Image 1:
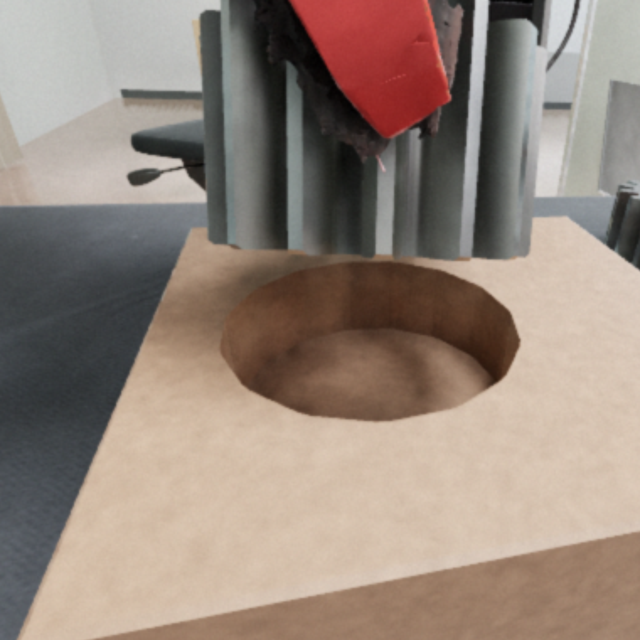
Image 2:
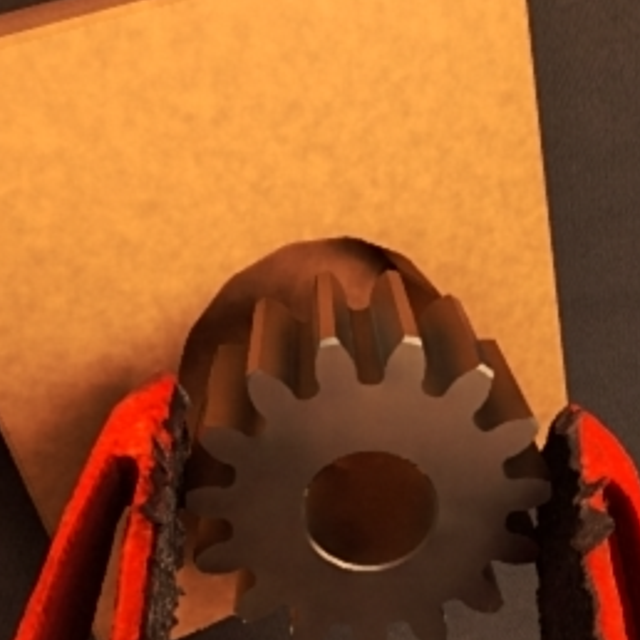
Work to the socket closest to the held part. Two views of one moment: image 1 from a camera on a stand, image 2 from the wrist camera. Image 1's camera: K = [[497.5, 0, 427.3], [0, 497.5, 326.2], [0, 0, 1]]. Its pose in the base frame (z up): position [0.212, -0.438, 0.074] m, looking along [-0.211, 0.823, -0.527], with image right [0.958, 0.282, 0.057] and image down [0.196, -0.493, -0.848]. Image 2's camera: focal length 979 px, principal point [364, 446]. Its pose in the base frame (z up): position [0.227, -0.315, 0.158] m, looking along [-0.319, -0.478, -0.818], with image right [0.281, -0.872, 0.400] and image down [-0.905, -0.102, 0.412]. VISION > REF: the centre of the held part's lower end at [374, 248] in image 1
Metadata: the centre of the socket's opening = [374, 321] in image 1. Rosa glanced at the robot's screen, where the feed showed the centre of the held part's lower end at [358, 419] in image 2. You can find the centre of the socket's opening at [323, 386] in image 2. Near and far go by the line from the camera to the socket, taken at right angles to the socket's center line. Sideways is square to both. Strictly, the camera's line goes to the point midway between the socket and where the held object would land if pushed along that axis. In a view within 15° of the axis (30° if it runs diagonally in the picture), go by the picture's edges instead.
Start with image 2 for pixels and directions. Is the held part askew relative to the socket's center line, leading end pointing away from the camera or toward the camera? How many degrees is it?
14° away
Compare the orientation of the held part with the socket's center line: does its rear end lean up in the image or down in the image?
down
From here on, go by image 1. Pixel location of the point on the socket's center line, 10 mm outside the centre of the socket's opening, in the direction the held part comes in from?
[374, 261]
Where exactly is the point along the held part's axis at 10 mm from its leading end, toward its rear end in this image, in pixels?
[376, 173]
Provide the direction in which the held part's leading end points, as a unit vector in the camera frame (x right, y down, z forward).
[-0.05, 0.98, 0.20]
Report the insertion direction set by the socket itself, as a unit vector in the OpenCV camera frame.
[-0.06, 0.85, 0.53]
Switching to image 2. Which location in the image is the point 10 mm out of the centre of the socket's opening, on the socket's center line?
[349, 413]
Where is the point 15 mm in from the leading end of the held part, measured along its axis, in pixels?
[364, 470]
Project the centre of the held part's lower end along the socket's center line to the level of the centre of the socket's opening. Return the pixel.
[325, 386]
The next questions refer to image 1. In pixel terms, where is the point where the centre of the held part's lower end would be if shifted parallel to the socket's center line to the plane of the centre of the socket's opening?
[374, 322]
